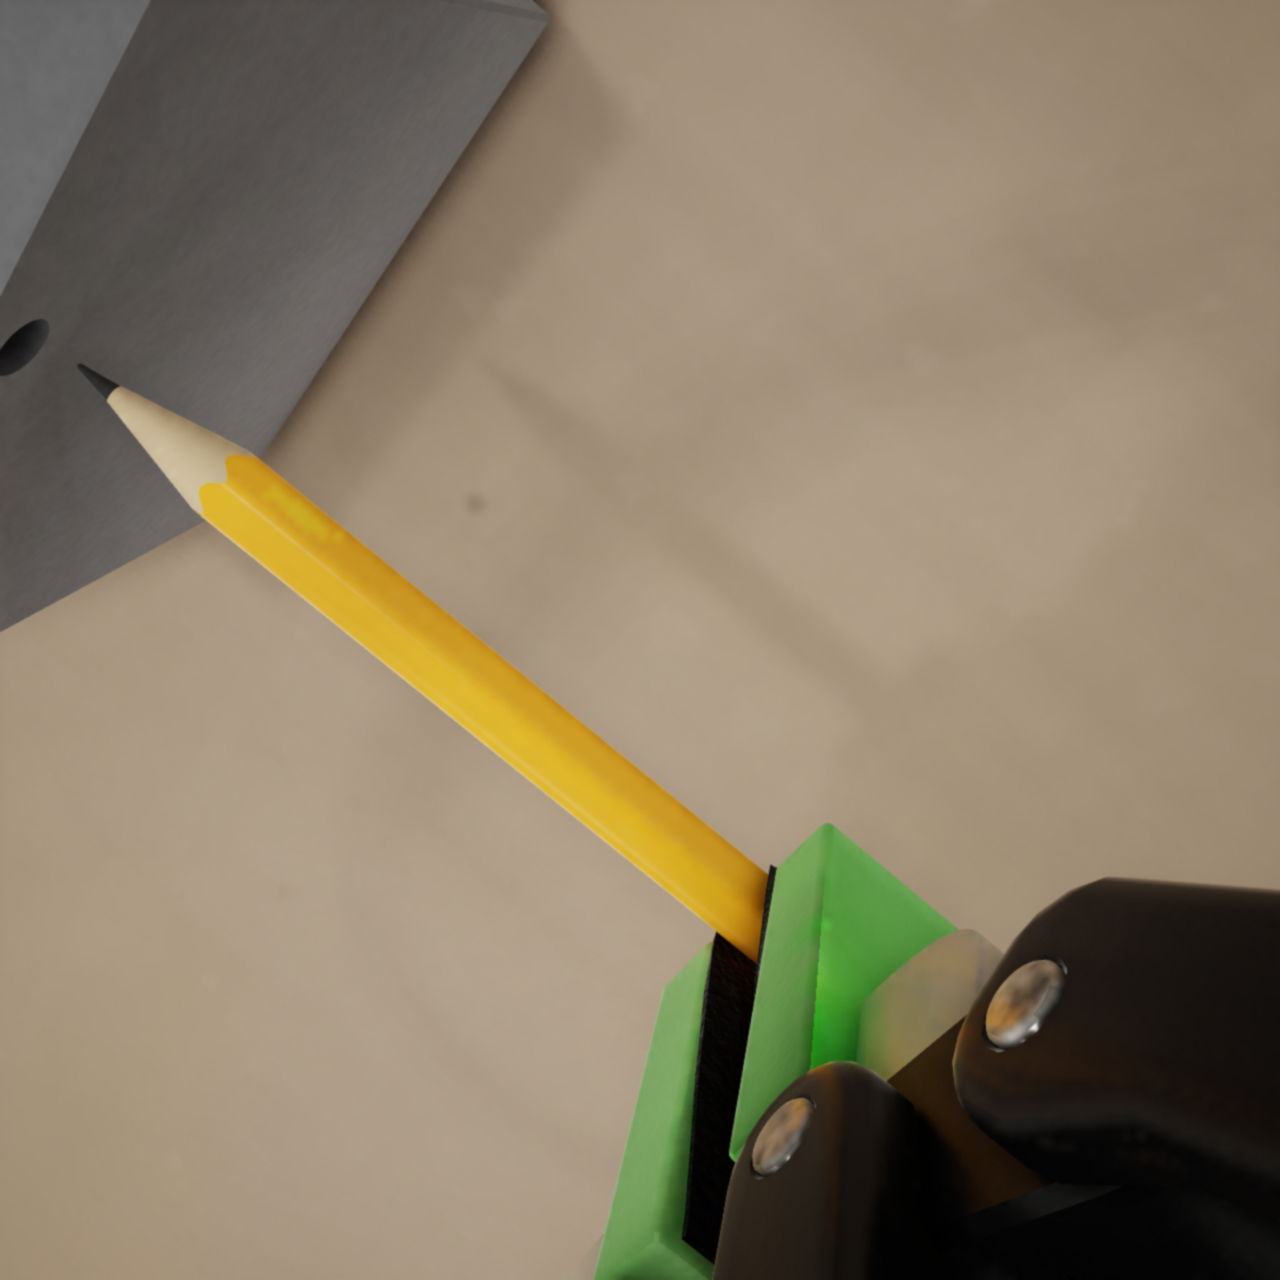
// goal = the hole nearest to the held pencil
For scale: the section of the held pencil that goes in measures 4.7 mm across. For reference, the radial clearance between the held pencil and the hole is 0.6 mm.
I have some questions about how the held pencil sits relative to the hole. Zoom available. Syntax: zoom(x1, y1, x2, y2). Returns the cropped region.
zoom(0, 230, 400, 630)
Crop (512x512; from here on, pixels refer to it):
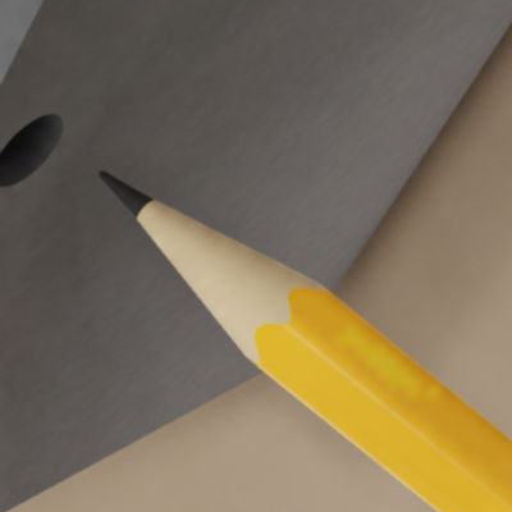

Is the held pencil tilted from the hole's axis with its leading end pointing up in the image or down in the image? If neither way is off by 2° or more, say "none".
none

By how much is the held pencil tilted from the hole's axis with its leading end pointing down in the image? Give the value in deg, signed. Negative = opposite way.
1

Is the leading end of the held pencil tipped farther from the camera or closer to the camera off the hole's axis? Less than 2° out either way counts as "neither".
neither

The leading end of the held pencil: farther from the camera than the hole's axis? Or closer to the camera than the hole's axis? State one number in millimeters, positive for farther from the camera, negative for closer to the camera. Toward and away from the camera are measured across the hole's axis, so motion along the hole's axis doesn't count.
4
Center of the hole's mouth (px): (28, 150)
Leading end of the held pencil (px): (98, 171)
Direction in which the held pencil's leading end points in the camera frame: [-0.77, -0.63, -0.09]
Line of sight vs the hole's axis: 67°
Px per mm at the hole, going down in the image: 15.8
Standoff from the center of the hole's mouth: 3 mm
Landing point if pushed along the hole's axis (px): (67, 145)
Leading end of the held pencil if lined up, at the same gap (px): (60, 177)
